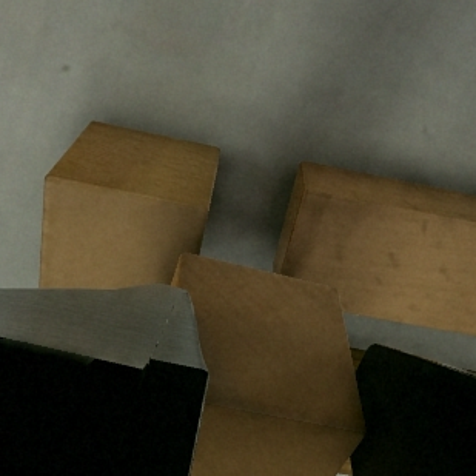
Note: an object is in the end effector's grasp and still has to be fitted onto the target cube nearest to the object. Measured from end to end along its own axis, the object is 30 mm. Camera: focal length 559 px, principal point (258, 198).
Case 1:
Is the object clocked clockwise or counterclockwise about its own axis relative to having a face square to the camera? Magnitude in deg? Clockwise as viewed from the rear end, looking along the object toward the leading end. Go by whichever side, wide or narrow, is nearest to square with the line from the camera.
16 degrees clockwise

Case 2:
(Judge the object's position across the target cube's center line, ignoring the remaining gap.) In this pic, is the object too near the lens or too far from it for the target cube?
Too far

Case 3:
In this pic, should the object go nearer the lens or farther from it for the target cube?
Nearer

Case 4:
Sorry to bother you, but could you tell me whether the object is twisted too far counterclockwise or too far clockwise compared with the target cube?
Clockwise

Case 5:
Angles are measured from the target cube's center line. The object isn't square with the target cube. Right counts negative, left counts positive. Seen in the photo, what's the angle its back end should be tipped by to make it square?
4°

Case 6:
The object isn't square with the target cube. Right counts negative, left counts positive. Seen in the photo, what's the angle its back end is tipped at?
-4°

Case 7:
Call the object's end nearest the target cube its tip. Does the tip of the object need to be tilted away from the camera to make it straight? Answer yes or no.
yes

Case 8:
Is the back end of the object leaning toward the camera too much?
No

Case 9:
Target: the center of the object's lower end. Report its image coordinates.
(238, 324)

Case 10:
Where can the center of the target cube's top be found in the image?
(118, 260)

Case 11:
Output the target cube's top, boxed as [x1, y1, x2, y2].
[35, 174, 210, 333]

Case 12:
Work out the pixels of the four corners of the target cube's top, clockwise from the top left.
(42, 174), (210, 208), (183, 333), (35, 306)

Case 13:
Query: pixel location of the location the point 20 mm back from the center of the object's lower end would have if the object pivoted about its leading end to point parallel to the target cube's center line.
(232, 406)

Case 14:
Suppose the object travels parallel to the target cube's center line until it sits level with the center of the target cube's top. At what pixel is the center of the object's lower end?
(239, 308)
